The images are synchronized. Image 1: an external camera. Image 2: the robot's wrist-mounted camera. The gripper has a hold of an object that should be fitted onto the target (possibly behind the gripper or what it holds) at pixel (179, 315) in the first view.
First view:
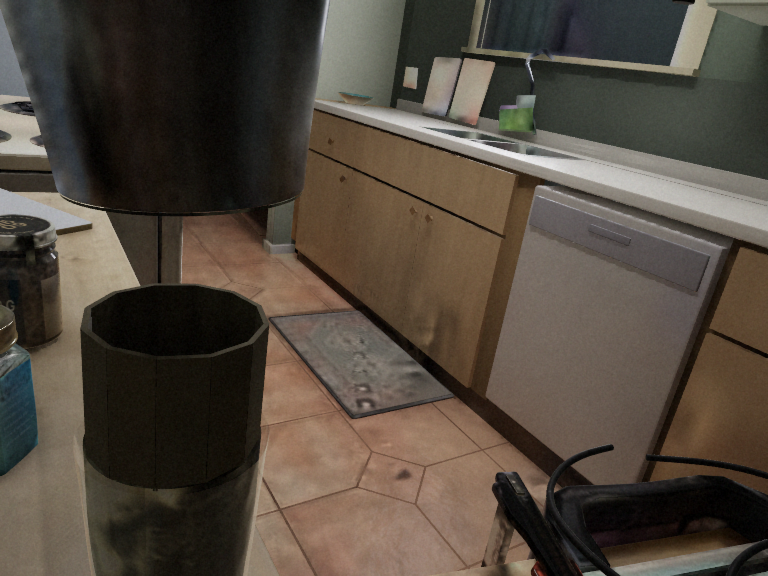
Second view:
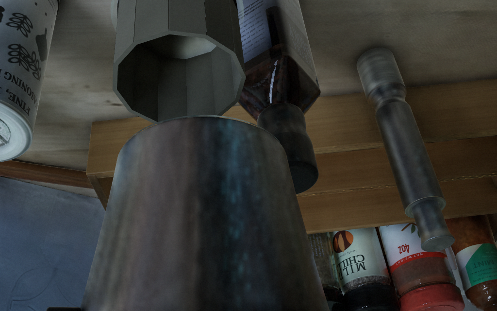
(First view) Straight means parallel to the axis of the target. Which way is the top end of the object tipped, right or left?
It's tipped left.

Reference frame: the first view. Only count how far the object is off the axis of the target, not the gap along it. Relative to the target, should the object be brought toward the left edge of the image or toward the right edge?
It should be brought toward the left edge.

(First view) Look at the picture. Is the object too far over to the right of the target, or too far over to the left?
right

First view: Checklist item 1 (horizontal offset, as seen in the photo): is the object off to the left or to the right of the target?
Right

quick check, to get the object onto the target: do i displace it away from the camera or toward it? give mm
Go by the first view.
away from the camera, 6.1 mm

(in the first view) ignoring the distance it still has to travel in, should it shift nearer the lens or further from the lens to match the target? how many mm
further from the lens, 6.1 mm
